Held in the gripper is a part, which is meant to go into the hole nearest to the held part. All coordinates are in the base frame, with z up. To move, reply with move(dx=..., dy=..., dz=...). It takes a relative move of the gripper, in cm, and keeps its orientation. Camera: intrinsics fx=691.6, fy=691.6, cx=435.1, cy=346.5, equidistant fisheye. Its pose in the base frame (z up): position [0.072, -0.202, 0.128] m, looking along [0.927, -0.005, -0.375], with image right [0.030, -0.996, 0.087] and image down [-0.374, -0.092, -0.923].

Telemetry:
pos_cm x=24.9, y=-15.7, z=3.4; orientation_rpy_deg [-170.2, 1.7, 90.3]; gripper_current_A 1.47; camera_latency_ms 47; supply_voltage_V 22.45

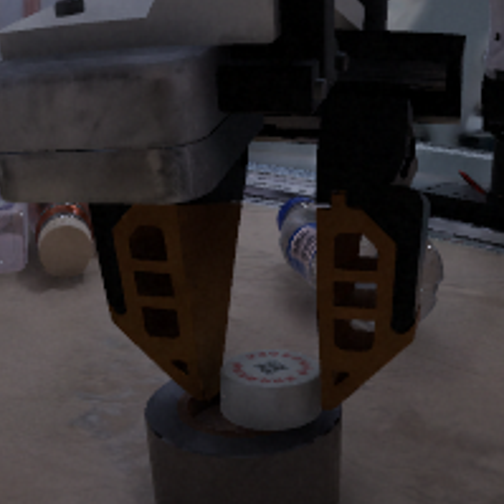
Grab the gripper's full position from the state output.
x=24.9, y=-15.7, z=3.4
